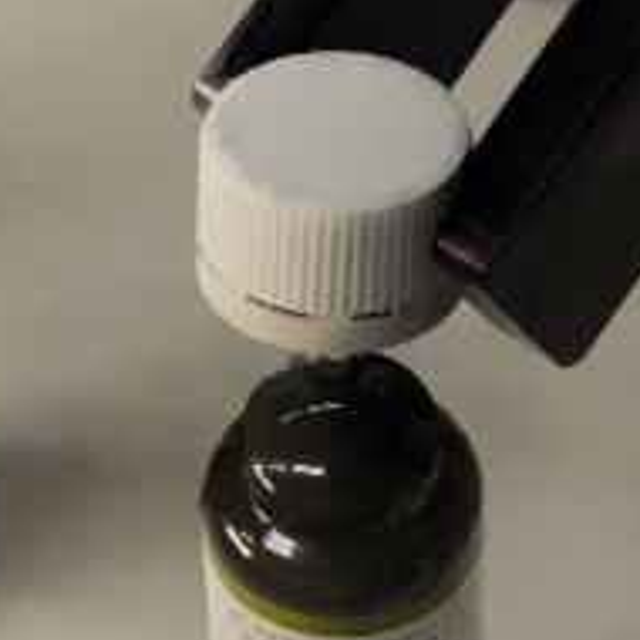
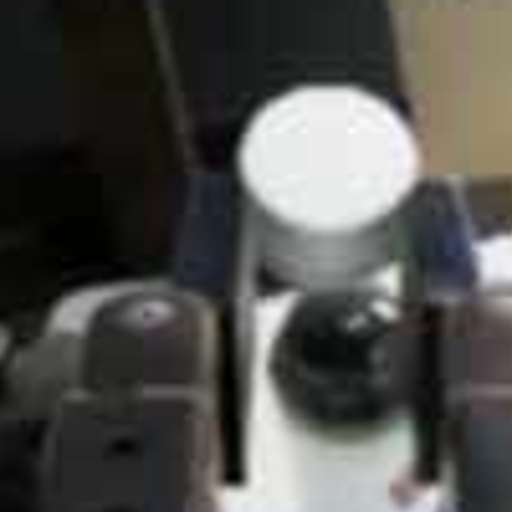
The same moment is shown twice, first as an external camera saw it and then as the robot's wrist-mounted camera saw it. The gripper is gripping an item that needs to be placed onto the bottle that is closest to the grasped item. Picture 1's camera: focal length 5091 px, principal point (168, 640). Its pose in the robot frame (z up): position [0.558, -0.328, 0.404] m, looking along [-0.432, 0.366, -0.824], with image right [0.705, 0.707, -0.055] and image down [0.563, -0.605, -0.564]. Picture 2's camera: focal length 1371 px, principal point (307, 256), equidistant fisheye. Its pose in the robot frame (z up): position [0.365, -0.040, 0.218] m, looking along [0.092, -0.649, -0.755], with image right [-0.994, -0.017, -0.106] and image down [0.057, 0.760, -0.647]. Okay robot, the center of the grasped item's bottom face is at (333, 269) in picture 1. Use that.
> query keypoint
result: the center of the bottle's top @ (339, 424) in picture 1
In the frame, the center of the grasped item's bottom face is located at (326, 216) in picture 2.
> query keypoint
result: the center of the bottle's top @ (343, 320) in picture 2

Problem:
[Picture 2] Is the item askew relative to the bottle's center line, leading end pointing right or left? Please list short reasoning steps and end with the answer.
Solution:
Leading end at (326, 216)
10 mm back along its center line: (327, 172)
If it were straight, that would be at (318, 160)
The difference has a component of 7.6 px right
At about 8.37 px/mm, that's 7.6 / 8.37 = 0.9 mm
Its top leans asin(0.9 / 10) = 5° that way, so its leading end points left
So: left

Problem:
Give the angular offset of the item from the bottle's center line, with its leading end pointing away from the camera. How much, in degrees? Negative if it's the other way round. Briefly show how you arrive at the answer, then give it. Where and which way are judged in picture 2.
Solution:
Leading end at (326, 216)
10 mm back along its center line: (327, 172)
If it were straight, that would be at (318, 160)
The difference has a component of 12.1 px closer to the camera
At about 5.96 px/mm, that's 12.1 / 5.96 = 2.0 mm
Its top leans asin(2.0 / 10) = 12° that way, so its leading end points farther from the camera
So: +12
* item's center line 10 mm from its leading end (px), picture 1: (336, 167)
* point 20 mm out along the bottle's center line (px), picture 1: (332, 272)
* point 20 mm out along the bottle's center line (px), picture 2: (329, 222)
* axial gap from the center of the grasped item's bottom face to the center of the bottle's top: 20.9 mm
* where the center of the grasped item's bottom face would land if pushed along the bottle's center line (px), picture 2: (340, 318)
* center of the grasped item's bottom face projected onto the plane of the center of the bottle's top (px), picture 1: (340, 429)

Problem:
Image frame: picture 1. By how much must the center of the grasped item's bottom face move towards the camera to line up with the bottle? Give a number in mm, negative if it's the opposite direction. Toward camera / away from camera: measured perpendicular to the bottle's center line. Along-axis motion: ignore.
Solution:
-0.4
